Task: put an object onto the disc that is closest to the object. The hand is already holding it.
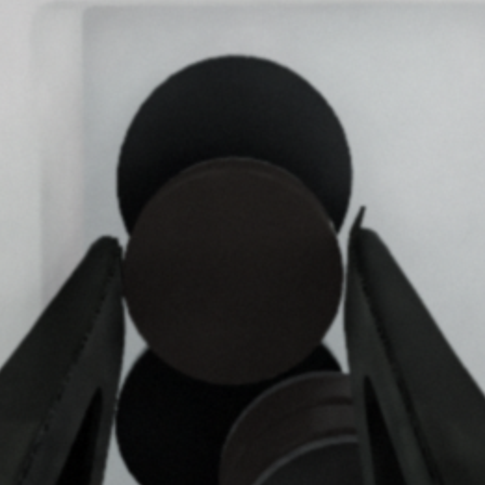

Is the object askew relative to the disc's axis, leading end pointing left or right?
Right

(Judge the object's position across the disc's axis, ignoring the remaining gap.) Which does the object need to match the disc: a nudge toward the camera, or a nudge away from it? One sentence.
It needs a nudge toward the camera.

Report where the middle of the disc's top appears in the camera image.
(237, 179)

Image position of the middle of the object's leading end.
(234, 257)

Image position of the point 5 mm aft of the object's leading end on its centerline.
(233, 272)

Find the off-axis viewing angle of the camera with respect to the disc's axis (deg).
19

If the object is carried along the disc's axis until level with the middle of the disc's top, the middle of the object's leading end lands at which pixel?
(233, 251)
